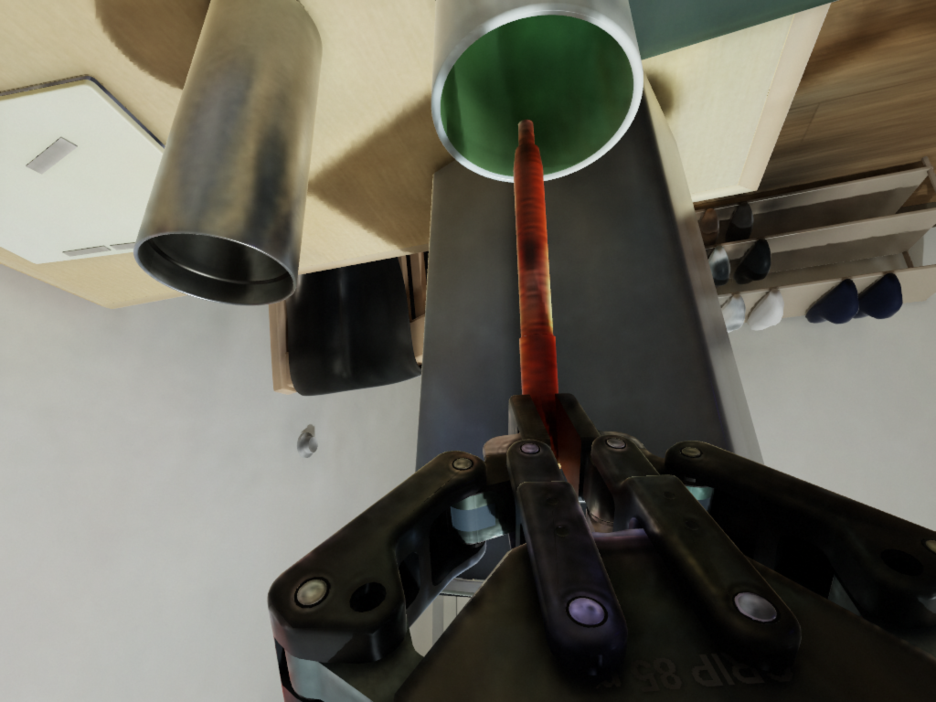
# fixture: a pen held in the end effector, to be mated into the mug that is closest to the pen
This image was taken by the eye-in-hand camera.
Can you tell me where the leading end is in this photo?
(525, 124)
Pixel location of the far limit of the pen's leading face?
(526, 129)
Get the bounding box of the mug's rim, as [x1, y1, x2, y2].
[439, 17, 635, 179]
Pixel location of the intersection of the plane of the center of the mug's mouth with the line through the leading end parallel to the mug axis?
(525, 122)
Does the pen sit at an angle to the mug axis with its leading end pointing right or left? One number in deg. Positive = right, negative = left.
1
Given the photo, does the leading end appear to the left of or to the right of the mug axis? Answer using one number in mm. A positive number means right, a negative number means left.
-4.0
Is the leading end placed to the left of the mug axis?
Yes
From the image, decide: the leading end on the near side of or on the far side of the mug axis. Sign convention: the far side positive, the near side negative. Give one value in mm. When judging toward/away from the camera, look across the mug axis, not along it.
3.8
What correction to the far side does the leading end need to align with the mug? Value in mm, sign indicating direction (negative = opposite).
-3.8
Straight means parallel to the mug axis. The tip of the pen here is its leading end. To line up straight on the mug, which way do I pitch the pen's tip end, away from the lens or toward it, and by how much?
Away from the lens, 8°
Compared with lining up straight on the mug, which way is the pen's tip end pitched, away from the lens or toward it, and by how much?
Toward the lens, 8°
